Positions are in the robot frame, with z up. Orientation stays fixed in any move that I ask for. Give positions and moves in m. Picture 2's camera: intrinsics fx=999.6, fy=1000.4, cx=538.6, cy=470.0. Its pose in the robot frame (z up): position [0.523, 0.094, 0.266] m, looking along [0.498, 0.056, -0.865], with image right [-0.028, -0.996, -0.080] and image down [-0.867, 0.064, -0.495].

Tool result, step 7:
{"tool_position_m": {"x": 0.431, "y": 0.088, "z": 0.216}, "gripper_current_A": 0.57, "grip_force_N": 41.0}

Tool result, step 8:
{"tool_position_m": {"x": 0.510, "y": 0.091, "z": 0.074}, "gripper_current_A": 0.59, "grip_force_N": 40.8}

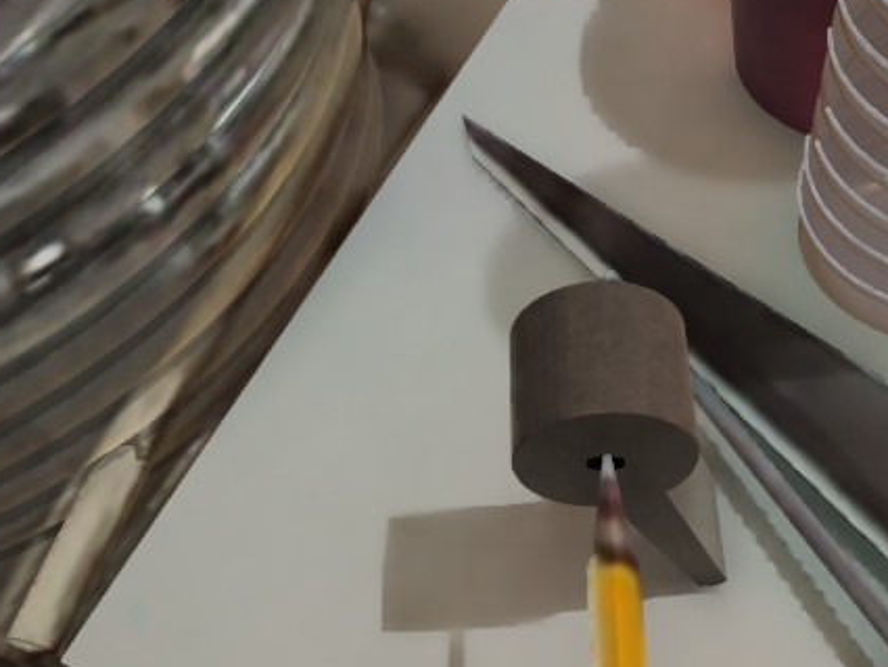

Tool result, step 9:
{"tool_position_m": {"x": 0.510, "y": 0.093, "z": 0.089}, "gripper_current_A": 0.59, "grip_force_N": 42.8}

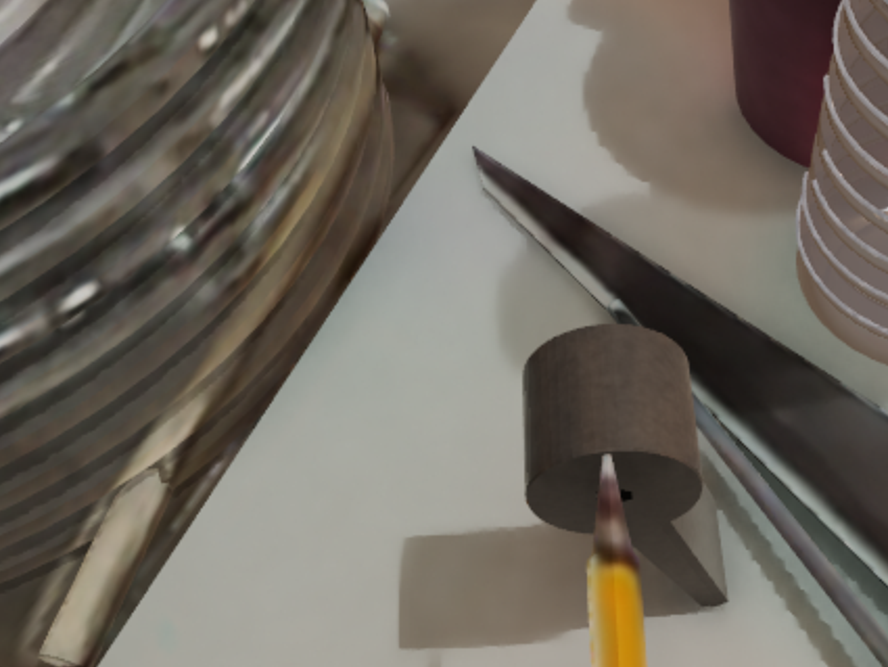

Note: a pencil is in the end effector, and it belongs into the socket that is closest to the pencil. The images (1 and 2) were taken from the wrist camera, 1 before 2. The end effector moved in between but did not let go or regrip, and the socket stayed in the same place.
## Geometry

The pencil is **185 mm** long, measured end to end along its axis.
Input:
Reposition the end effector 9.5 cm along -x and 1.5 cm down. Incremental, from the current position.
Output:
{"x": -0.095, "y": 0.000, "z": -0.015}
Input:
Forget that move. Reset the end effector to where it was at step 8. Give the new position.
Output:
{"x": 0.510, "y": 0.091, "z": 0.074}
